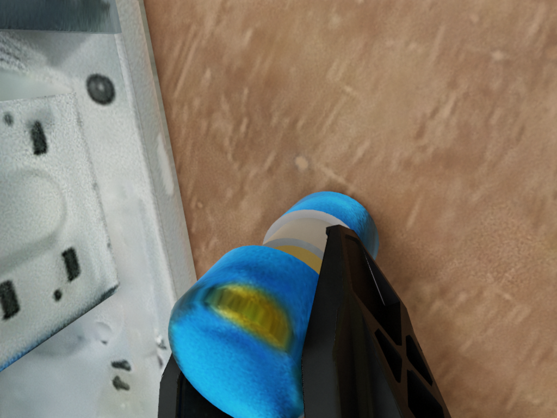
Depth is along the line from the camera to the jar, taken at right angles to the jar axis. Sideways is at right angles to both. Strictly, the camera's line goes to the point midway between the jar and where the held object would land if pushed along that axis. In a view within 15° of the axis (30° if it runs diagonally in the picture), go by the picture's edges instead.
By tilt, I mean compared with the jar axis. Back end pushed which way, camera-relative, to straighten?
Toward the camera.
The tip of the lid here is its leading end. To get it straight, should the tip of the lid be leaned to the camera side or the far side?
Lean it 13.8° to the far side.
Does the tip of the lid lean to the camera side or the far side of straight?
It leans to the camera side, by 13.8°.
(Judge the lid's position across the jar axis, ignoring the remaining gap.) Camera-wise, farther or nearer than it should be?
Nearer
